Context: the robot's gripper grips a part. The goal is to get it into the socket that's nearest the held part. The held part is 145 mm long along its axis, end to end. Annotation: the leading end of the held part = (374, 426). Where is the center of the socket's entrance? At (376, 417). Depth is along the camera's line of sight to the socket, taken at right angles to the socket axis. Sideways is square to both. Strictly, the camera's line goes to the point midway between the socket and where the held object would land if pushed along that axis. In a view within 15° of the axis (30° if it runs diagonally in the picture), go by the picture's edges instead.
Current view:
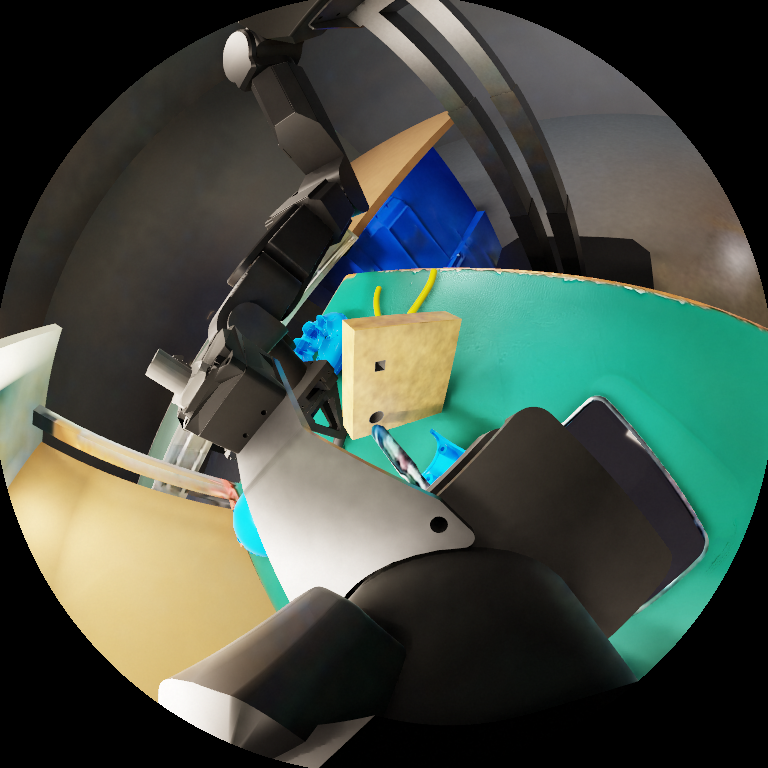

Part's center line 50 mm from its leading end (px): (408, 469)
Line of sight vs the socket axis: 48°
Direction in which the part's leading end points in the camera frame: [-0.48, -0.48, 0.73]
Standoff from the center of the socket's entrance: 10.7 mm
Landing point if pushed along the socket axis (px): (368, 419)
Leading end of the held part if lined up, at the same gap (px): (382, 425)

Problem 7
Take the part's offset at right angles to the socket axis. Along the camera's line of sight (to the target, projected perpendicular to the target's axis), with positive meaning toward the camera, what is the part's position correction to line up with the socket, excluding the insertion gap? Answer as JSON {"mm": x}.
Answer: {"mm": -3.7}

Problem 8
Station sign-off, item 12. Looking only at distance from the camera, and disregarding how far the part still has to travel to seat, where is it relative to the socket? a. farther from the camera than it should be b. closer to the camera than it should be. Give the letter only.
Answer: b

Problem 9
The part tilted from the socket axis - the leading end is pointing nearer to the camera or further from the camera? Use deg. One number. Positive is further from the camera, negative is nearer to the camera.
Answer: 0

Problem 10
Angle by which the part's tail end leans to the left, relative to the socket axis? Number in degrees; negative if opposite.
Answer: -1

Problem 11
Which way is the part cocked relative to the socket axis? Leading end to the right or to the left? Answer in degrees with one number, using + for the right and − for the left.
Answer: -1

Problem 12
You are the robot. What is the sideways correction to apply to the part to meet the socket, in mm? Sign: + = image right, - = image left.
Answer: +5.8 mm
